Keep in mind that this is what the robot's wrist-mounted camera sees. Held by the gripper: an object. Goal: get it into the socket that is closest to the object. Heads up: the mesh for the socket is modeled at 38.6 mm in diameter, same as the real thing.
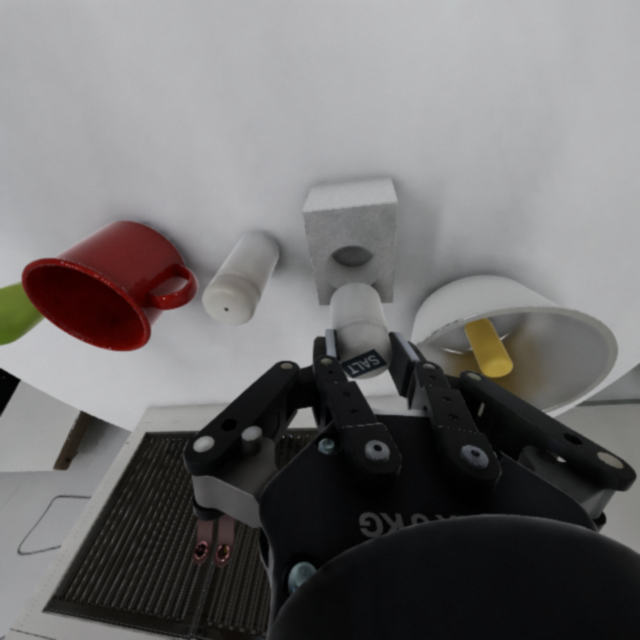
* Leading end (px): [354, 301]
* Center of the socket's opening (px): [351, 270]
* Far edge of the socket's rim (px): [350, 292]
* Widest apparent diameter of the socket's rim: 54 px
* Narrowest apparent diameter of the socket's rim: 46 px
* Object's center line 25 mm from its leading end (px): [357, 323]
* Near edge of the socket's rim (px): [352, 245]
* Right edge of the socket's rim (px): [379, 270]
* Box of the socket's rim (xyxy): [324, 245, 379, 292]
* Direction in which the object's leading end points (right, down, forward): [0.02, -0.67, 0.74]
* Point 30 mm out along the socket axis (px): [350, 295]
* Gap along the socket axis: 6.2 mm
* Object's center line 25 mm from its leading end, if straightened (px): [354, 324]
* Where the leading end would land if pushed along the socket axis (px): [354, 296]
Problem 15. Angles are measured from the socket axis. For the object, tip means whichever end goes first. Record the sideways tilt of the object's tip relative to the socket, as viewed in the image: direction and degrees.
Left, 5°
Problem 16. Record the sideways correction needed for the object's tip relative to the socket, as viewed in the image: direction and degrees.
Right, 5°
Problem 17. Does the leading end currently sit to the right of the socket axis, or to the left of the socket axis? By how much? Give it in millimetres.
3.1 mm right
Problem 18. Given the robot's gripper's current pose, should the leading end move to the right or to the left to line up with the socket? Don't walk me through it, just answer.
Left
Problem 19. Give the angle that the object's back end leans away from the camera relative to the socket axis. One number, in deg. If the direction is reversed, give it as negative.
0
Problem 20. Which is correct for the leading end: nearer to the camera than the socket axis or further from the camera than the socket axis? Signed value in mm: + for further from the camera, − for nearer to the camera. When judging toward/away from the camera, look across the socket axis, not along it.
+23.2
